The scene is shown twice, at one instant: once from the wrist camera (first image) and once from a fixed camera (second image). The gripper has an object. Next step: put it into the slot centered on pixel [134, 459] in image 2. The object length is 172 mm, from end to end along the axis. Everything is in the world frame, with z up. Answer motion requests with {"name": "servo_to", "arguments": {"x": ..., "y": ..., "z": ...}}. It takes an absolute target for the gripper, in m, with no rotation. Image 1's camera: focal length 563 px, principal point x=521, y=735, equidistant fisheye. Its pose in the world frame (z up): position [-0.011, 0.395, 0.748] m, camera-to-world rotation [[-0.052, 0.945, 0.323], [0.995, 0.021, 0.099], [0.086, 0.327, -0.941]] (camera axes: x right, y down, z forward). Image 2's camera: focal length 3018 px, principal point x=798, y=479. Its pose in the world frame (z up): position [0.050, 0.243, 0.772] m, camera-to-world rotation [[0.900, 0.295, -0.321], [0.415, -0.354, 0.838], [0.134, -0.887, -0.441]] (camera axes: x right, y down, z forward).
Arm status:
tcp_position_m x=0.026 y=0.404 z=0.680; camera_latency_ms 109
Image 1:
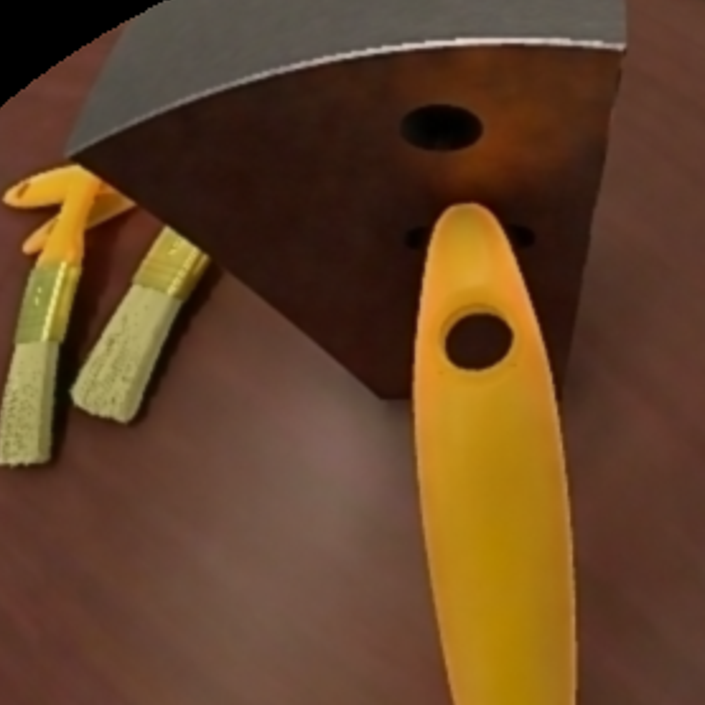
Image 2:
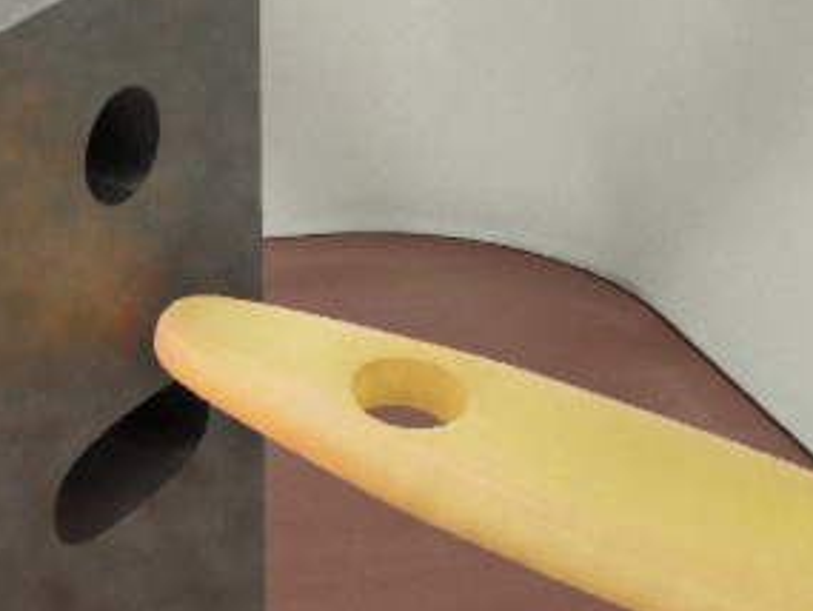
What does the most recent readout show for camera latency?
109 ms
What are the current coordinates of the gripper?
x=0.026 y=0.404 z=0.680
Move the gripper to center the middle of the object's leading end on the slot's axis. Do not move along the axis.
{"name": "servo_to", "arguments": {"x": 0.026, "y": 0.404, "z": 0.669}}
